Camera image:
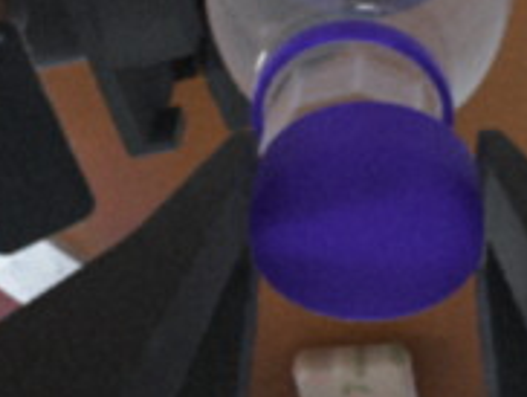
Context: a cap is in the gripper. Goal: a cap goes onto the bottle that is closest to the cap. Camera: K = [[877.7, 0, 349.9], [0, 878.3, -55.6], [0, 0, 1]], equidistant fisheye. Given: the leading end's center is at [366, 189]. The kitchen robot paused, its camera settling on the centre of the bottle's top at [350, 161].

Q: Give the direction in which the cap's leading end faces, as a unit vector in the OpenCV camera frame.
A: [0.01, -0.43, 0.90]
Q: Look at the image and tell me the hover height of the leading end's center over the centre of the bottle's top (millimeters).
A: 3 mm
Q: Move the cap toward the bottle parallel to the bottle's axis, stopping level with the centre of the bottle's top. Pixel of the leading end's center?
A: [367, 178]
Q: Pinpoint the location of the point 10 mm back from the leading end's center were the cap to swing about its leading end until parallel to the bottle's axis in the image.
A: [365, 237]
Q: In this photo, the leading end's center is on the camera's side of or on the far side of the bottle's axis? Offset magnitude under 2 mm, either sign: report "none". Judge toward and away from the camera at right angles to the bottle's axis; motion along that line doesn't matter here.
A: Far side
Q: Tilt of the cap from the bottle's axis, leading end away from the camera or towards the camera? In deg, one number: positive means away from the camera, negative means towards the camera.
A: -4
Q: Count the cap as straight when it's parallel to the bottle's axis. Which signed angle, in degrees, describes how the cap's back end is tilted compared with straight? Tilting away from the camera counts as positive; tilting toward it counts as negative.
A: +4°
